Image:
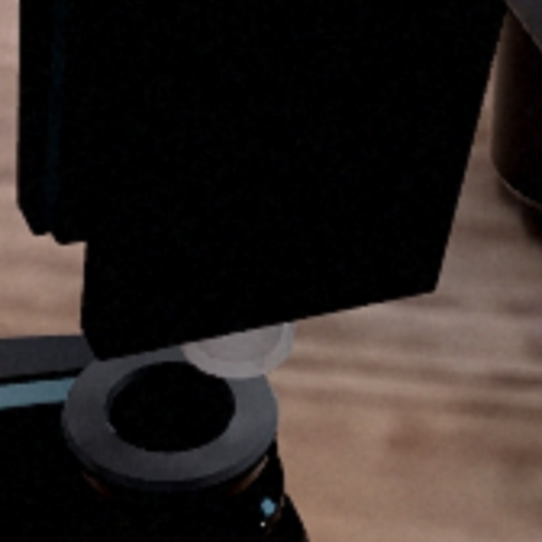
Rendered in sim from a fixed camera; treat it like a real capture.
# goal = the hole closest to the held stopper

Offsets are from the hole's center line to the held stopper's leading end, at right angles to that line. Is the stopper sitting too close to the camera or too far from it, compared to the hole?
Too far
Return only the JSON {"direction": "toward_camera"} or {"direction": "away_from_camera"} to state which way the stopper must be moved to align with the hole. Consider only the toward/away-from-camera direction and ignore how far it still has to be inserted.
{"direction": "toward_camera"}
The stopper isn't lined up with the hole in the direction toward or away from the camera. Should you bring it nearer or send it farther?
Nearer
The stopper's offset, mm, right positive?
6 mm
